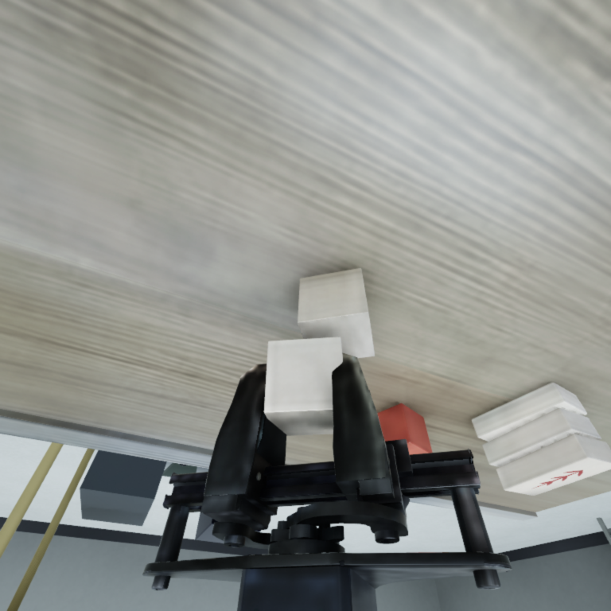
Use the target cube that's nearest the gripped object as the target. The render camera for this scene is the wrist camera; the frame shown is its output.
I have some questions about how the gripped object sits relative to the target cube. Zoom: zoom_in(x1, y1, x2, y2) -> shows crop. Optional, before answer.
zoom_in(150, 250, 420, 520)
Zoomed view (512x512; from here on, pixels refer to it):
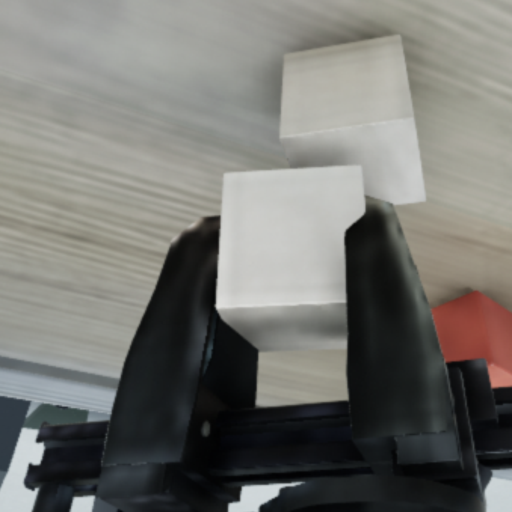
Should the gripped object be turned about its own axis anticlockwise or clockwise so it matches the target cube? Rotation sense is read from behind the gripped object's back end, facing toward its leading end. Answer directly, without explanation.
anticlockwise
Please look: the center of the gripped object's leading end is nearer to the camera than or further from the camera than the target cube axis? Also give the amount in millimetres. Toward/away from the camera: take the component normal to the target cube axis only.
further, 4.4 mm
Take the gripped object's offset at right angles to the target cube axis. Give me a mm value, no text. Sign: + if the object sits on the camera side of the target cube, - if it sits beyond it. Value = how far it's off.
-4.4
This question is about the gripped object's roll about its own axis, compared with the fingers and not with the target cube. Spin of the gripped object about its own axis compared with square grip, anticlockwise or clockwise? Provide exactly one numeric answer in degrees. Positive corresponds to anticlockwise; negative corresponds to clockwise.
-12
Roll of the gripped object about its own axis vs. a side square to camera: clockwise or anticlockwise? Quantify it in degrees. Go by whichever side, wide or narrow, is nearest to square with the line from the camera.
anticlockwise, 4°
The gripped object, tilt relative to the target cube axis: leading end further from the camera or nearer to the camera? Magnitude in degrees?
nearer, 9°
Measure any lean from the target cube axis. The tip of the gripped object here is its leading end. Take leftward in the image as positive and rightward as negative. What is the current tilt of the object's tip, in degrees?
2°
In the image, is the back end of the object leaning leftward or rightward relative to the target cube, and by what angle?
Rightward, 2°
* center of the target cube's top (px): (356, 171)
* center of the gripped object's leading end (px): (297, 200)
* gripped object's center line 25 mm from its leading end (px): (300, 312)
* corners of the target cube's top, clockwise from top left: (278, 137), (414, 117), (427, 202), (307, 216)
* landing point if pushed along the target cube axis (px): (297, 185)
